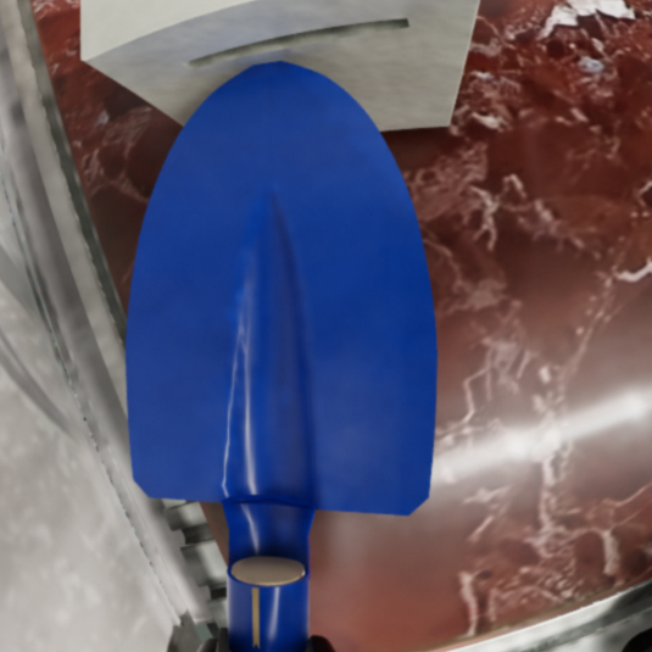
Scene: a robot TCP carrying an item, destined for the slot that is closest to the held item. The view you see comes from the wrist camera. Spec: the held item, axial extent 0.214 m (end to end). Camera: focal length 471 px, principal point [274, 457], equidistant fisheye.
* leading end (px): [268, 64]
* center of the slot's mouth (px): [294, 40]
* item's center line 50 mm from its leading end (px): [268, 276]
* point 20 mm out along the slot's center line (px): [309, 122]
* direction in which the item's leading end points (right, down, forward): [0.00, -0.98, -0.18]
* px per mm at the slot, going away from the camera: 2.4
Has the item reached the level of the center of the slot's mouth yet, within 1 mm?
yes
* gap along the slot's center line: 0.5 mm
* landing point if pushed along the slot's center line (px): [267, 62]
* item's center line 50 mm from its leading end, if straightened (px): [298, 278]
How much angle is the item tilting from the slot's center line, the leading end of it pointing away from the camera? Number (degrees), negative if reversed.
7
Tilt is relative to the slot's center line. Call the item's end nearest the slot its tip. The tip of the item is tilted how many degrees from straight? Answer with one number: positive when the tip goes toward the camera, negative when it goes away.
-7°
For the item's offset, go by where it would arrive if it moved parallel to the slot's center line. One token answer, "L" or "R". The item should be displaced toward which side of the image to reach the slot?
R
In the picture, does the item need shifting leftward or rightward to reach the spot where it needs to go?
It needs shifting rightward.
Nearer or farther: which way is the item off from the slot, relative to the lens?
Farther
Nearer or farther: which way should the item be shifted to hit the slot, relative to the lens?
Nearer
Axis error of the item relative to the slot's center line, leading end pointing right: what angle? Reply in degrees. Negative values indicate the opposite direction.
6
